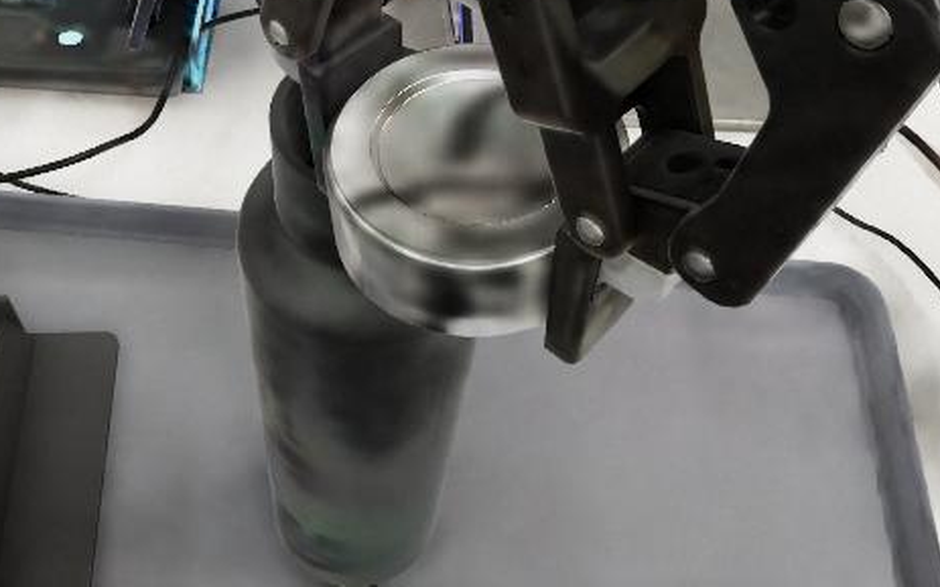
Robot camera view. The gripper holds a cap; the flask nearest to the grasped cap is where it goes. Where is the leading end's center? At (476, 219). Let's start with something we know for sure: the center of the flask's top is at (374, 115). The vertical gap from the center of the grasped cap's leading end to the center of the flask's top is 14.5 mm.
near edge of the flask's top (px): (362, 198)
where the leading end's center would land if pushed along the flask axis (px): (468, 259)
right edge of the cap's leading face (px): (618, 224)
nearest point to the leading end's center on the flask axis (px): (376, 70)
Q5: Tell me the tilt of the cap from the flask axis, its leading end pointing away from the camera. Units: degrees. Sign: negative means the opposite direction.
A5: -2
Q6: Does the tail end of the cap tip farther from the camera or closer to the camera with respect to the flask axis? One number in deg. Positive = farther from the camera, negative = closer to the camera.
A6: 2
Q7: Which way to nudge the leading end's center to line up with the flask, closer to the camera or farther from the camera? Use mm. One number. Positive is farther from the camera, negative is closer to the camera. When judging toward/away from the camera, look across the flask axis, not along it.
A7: 38.4
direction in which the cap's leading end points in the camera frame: [0.01, 0.60, 0.80]
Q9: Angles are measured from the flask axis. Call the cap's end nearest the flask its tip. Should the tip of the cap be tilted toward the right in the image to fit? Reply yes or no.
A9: no
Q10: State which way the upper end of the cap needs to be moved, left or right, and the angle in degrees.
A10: Right, 6 degrees
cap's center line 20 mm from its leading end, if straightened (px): (488, 155)
